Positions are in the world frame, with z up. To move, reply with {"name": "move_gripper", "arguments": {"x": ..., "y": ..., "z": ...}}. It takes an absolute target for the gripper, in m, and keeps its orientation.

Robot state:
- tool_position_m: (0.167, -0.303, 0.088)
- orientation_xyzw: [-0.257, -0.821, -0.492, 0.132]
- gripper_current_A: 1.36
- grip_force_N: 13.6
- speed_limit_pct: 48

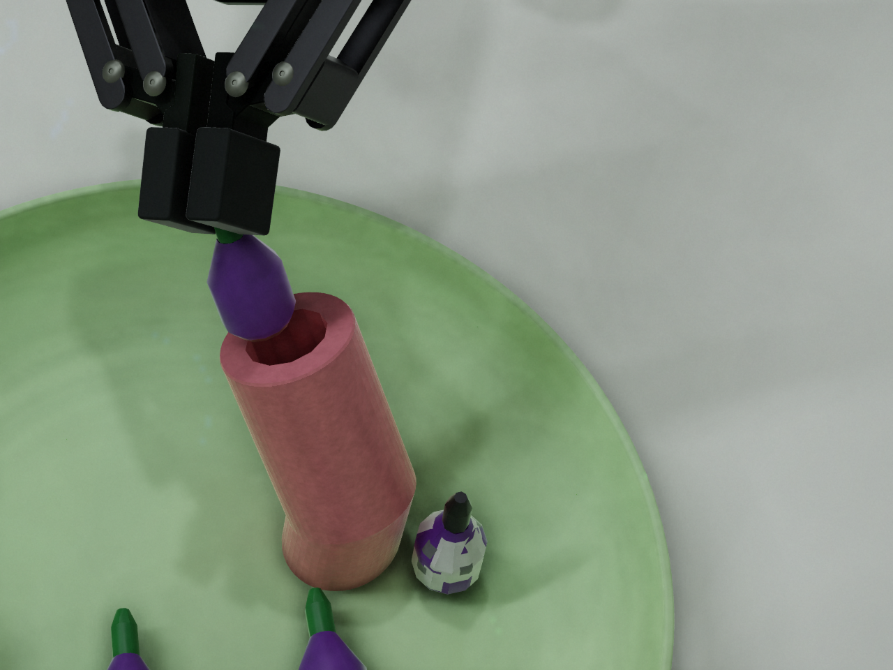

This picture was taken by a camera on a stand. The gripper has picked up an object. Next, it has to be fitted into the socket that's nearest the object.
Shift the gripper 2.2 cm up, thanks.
{"name": "move_gripper", "arguments": {"x": 0.167, "y": -0.303, "z": 0.110}}
